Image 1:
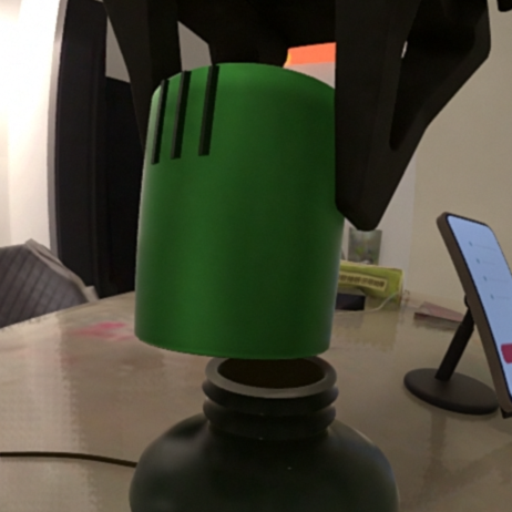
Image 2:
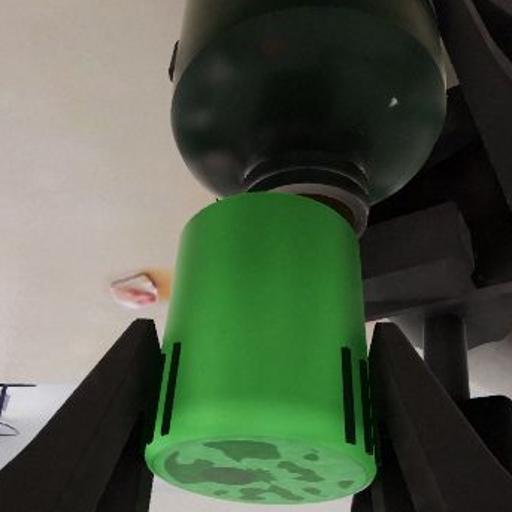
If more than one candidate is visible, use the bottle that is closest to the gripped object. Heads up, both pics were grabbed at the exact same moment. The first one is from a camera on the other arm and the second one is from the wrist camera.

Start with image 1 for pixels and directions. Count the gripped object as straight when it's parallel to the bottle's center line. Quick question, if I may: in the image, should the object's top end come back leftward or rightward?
It should come back 3° leftward.
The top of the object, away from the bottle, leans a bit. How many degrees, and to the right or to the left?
3° to the right
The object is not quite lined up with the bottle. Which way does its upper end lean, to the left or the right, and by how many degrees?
To the right, 3°
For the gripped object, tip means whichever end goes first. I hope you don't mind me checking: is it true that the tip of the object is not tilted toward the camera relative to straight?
No
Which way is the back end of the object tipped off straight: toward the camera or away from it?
The back end is tipped away from the camera.
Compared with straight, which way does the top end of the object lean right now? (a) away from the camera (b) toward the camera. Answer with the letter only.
a
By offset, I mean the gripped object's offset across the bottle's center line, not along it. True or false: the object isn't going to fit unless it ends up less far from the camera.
True
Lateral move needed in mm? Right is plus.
7.6 mm
